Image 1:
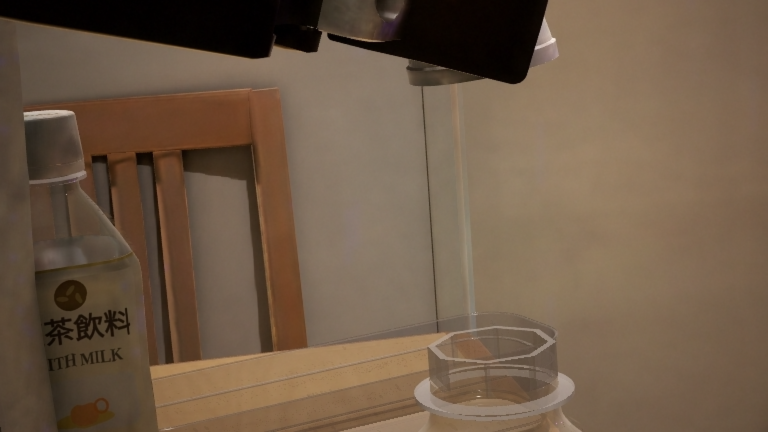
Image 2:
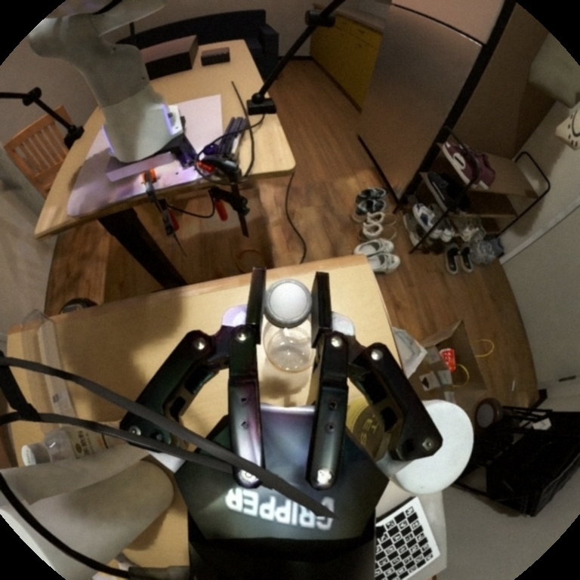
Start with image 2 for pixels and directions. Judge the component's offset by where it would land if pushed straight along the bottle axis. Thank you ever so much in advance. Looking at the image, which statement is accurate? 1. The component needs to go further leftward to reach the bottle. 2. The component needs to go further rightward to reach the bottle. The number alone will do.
2
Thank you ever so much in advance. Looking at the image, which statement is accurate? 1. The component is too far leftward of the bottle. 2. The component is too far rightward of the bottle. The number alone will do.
1
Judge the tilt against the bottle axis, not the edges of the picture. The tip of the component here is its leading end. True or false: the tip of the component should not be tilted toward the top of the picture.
True
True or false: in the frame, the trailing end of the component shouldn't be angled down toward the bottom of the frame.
True
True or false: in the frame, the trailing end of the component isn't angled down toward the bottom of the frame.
False
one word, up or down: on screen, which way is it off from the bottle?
up
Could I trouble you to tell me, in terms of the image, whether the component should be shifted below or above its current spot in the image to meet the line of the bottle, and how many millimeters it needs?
Below, 1.6 mm
